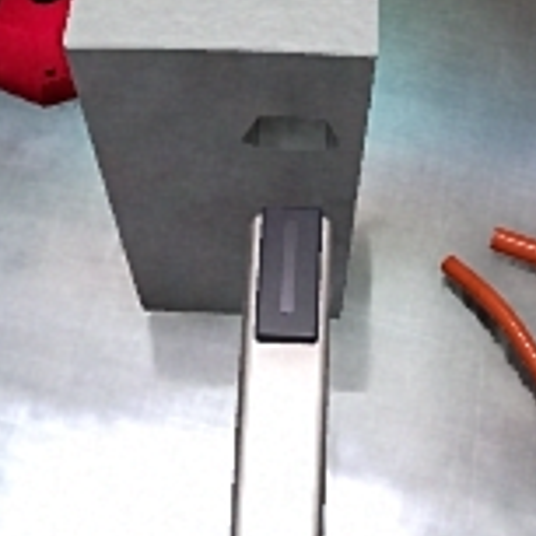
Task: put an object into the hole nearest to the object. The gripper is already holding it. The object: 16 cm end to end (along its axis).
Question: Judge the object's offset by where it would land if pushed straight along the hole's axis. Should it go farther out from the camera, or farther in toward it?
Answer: Farther in toward the camera, 10.1 mm.
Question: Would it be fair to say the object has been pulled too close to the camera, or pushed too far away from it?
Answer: pushed
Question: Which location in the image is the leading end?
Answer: (290, 215)
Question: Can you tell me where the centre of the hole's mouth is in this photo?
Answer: (290, 133)
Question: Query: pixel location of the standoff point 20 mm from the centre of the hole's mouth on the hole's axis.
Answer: (285, 222)
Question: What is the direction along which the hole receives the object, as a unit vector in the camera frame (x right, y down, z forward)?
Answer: [0.04, -0.95, 0.31]
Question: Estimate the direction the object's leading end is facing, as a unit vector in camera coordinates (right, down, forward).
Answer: [0.04, -0.95, 0.31]
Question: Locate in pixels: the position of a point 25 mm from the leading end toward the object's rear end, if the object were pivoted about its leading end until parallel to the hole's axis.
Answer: (284, 332)
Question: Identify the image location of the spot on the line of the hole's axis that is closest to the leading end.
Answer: (287, 189)
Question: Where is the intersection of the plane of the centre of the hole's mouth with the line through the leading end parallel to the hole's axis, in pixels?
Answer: (294, 160)
